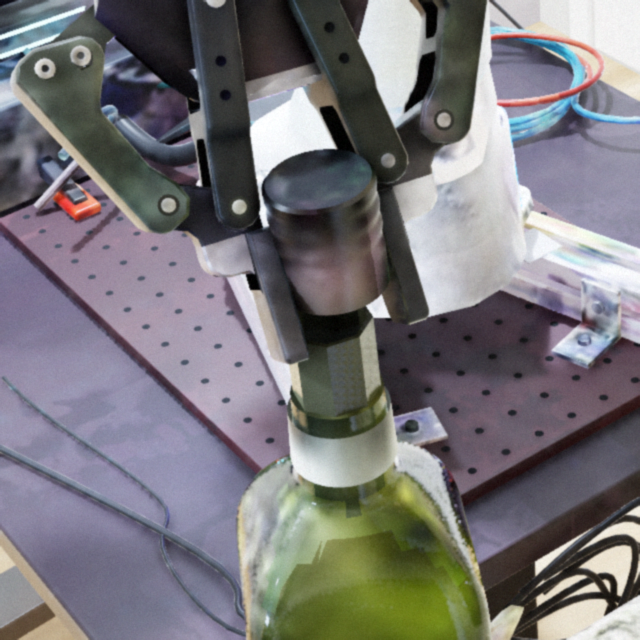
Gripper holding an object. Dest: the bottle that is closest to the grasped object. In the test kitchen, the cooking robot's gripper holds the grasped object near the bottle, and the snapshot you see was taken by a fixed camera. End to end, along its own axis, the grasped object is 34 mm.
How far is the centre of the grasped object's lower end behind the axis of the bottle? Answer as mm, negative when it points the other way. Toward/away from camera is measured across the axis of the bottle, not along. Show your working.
Leading end at (334, 281), bottle at (327, 319)
Gap along the axis ≈ 14.0 mm
Pushed straight on, it lands at (339, 321)
Its miss has a component of 3.1 px toward the viewer
Scale that way ≈ 2.13 px/mm
Offset = 3.1 / 2.13 = 1.5 mm
Final answer: -1.5
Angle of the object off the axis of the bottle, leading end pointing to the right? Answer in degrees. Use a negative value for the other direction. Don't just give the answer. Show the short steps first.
Leading end at (334, 281)
30 mm back along its center line: (319, 191)
If it were straight, that would be at (323, 191)
The difference has a component of 3.7 px to the left
At about 3.74 px/mm, that's 3.7 / 3.74 = 1.0 mm
Its back end leans asin(1.0 / 30) = 2° that way, so its leading end points to the right
Final answer: 2
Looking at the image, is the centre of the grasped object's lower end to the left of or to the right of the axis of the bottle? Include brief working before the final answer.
Leading end at (334, 281), bottle at (327, 319)
Gap along the axis ≈ 14.0 mm
Pushed straight on, it lands at (339, 321)
Its miss has a component of 11.6 px to the right
Scale that way ≈ 3.54 px/mm
Offset = 11.6 / 3.54 = 3.3 mm
Final answer: Right
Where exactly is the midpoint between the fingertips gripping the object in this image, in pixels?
(351, 338)
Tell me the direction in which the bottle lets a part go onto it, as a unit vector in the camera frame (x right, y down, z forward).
[0.11, 0.79, 0.60]
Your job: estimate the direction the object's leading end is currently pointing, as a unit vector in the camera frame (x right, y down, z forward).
[0.14, 0.78, 0.61]
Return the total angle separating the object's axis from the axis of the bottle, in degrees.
2°
